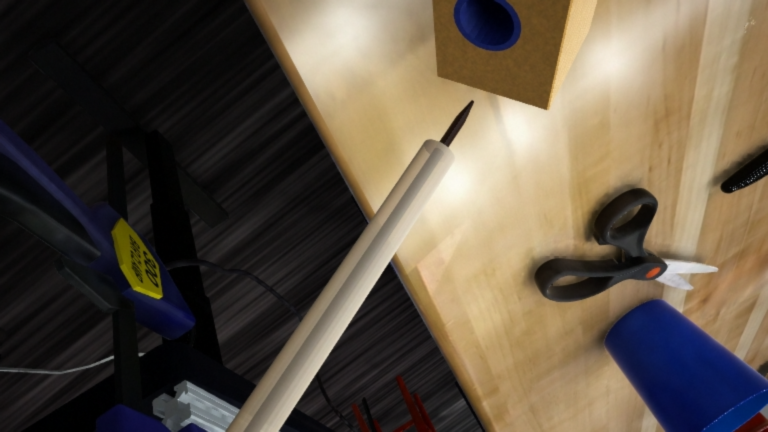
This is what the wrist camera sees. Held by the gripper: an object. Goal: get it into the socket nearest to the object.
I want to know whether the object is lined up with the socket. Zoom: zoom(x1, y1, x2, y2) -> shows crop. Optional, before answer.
zoom(340, 0, 590, 250)
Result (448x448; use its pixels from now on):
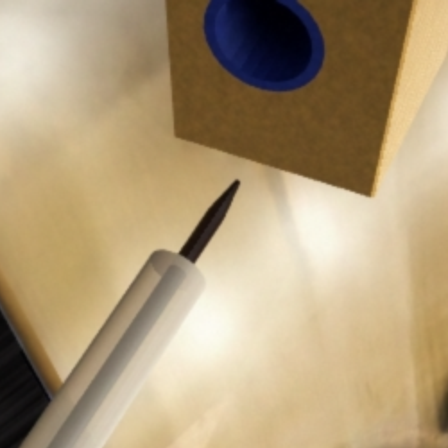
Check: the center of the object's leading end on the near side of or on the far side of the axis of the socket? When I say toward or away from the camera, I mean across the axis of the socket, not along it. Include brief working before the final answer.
Leading end at (237, 181), socket at (262, 40)
Gap along the axis ≈ 14.5 mm
Pushed straight in, it lands at (281, 106)
Its miss has a component of 46.8 px to the far side
Scale that way ≈ 5.44 px/mm
Offset = 46.8 / 5.44 = 8.6 mm
Final answer: Far side
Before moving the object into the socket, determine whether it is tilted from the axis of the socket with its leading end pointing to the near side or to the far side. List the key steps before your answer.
If it were straight, the object would be seen about 54° from end-on
It's seen about 56° from end-on
Its back end leans 56 - 54 = 2° to the far side, so its leading end points to the near side
Final answer: Near side
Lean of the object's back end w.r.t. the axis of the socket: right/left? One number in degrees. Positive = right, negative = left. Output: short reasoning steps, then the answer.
Leading end at (237, 181)
30 mm back along its center line: (120, 356)
If it were straight, that would be at (133, 360)
The difference has a component of 13.4 px left
At about 8.19 px/mm, that's 13.4 / 8.19 = 1.6 mm
Its back end leans asin(1.6 / 30) = 3° that way, so its leading end points right
Final answer: -3
